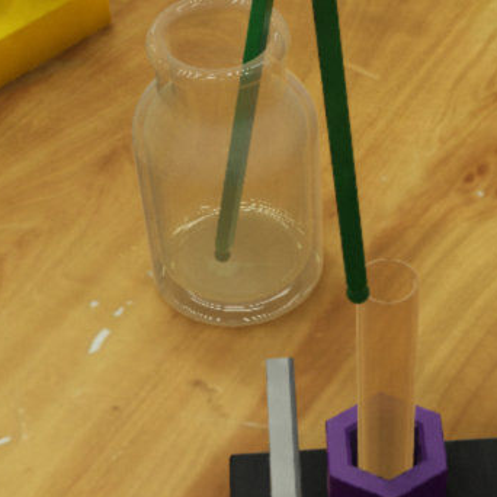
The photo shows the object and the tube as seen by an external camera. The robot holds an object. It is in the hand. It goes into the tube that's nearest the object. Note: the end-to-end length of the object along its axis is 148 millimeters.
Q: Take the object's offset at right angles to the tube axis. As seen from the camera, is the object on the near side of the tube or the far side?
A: near
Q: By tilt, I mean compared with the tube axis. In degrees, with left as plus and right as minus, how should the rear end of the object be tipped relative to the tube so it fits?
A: -5°
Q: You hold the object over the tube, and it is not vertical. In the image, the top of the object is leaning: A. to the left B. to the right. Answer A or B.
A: A
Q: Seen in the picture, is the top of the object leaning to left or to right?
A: left
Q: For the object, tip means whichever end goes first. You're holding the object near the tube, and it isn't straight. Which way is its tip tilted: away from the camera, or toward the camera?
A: toward
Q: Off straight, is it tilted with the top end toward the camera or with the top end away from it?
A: Top away
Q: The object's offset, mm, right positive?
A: -5.6 mm
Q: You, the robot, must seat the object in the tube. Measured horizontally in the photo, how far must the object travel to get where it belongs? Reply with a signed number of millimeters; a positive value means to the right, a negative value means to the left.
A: +5.6 mm
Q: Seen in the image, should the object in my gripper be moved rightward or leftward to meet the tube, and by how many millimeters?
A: Rightward, 5.6 mm
